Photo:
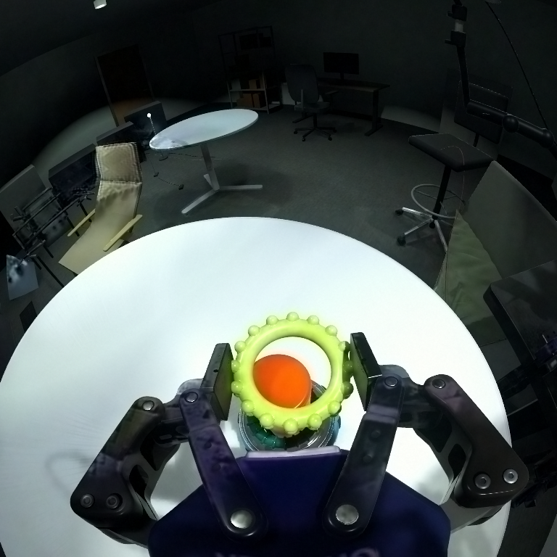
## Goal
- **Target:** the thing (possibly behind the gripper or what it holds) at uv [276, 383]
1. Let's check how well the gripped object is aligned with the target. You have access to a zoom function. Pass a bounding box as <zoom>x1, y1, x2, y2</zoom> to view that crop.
<zoom>210, 280, 410, 480</zoom>
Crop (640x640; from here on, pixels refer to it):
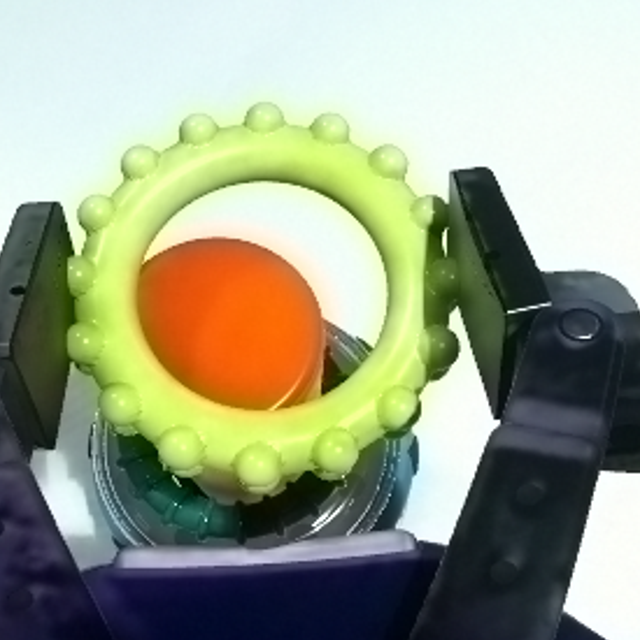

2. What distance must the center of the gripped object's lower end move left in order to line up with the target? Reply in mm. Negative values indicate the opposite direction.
+10

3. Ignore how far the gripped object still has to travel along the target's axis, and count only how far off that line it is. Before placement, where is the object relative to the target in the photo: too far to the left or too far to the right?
It's too far to the right.

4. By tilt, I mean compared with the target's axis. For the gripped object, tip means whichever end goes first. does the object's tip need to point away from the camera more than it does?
no

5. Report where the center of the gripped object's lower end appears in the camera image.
(263, 303)

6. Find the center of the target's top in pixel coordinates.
(211, 330)

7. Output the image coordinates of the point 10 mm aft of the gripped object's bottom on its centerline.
(261, 286)

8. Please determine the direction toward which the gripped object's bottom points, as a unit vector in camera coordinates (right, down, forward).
[0.08, 0.60, 0.80]

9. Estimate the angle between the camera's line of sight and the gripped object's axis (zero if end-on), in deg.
17

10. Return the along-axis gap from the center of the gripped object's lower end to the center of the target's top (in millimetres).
6

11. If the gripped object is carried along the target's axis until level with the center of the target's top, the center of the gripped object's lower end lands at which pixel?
(264, 314)

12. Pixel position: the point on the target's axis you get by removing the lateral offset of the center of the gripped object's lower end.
(207, 320)
